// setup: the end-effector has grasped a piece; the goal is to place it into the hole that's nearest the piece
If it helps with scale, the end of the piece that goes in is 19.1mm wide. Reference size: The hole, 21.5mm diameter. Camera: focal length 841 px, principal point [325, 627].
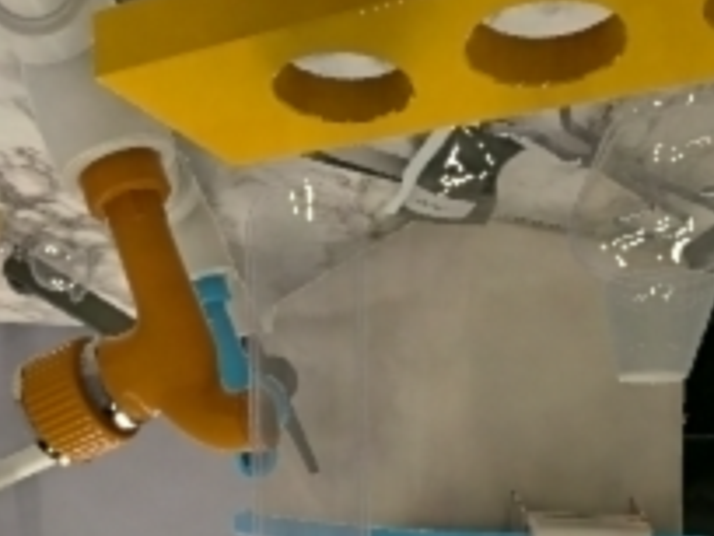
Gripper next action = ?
Tilt the piece's rear end 4° left and 2° to the far side, pivoting on its leading end. Move the piece 5.8 mm right. Then guide it straight in.
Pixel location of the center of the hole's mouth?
[343, 90]
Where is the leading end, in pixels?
[303, 178]
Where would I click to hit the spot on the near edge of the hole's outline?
[346, 54]
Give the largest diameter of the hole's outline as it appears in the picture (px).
139
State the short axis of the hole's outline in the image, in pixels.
67
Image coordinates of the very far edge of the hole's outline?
[340, 121]
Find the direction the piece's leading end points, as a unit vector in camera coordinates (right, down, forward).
[-0.02, -0.99, -0.11]
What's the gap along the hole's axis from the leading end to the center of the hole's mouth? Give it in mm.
13.0 mm
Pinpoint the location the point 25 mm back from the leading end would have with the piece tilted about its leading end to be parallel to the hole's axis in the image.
[297, 339]
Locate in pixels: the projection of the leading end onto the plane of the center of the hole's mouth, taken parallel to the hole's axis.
[306, 90]
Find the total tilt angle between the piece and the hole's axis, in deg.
4
